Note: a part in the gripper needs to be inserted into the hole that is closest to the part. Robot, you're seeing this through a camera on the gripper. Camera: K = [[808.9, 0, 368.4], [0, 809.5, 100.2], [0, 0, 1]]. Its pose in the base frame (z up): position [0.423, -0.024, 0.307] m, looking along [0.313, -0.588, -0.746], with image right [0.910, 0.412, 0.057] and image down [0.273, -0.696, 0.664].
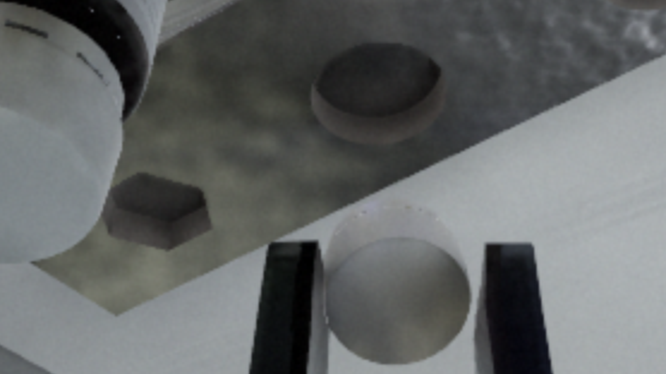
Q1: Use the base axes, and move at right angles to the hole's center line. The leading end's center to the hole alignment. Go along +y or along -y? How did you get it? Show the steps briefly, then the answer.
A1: Move right ≈ 0.6 mm, along [0.87, 0.48, 0.00]
Move farther from the camera ≈ -2.2 mm, along [0.48, -0.87, 0.00]
y: 0.6 × 0.48 + -2.2 × -0.87 = 2.2 mm
Answer: +y
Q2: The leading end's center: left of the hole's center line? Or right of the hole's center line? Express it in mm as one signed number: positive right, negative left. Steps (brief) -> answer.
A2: Leading end at (391, 257), hole at (379, 96)
Gap along the axis ≈ 36.1 mm
Pushed straight in, it lands at (376, 105)
Its miss has a component of 3.3 px left
Scale that way ≈ 5.25 px/mm
Offset = 3.3 / 5.25 = 0.6 mm
Answer: -0.6
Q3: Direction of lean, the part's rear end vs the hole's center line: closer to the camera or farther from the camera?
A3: closer
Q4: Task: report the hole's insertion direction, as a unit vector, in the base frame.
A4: [0.00, 0.00, -1.00]
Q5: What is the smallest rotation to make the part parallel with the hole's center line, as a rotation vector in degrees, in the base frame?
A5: [22, 10, 0]
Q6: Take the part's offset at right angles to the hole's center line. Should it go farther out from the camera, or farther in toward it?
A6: Farther in toward the camera, 2.2 mm.
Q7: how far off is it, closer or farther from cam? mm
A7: farther, 2.2 mm
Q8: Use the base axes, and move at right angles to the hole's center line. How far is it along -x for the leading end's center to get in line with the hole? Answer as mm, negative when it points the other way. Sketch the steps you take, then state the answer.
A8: Move right ≈ 0.6 mm, along [0.87, 0.48, 0.00]
Move farther from the camera ≈ -2.2 mm, along [0.48, -0.87, 0.00]
x: 0.6 × 0.87 + -2.2 × 0.48 = -0.5 mm
Answer: +0.5
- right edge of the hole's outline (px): (446, 89)
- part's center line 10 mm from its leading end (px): (396, 290)
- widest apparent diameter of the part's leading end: 131 px
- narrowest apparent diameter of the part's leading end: 116 px
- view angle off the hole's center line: 42 degrees
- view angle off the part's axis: 29 degrees
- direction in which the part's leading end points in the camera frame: [-0.04, -0.30, 0.95]
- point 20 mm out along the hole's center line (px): (386, 173)
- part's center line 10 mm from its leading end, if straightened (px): (396, 311)
